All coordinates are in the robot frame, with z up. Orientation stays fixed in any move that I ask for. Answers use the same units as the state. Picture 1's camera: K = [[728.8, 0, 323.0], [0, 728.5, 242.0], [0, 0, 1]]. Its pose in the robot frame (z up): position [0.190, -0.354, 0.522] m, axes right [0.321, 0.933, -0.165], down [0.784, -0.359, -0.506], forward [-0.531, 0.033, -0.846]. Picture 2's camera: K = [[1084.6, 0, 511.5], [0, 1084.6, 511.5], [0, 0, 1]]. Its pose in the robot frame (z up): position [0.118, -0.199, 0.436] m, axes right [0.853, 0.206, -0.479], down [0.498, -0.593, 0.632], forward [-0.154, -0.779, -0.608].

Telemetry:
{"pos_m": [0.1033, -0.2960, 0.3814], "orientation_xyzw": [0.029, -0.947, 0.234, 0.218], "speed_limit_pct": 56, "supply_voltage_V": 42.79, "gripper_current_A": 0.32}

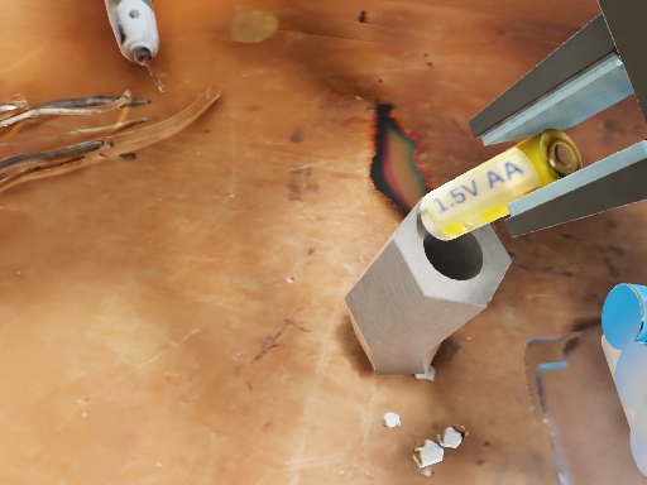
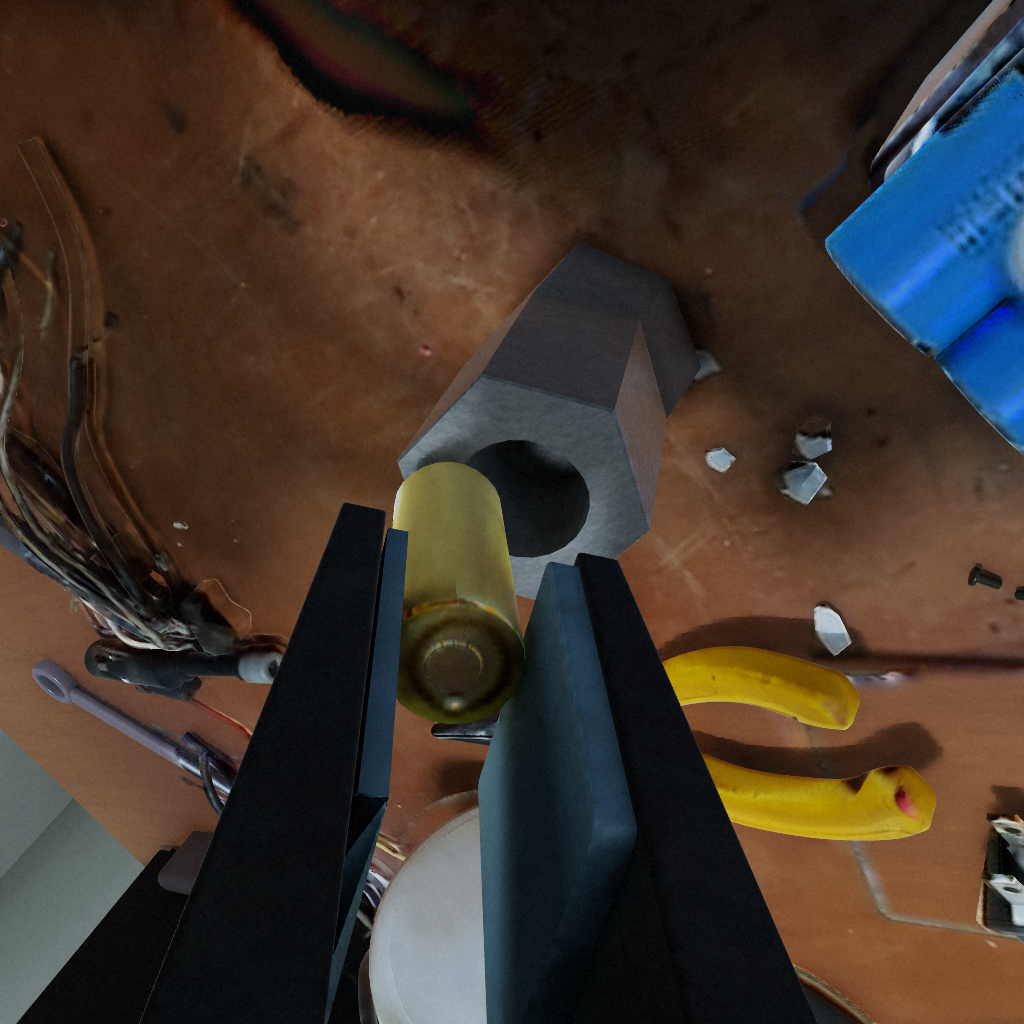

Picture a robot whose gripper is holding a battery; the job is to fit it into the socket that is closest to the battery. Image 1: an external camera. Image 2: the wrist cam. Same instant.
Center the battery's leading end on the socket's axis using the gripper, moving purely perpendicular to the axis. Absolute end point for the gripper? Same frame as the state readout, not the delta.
[0.1118, -0.2934, 0.3784]

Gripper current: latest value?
0.32 A
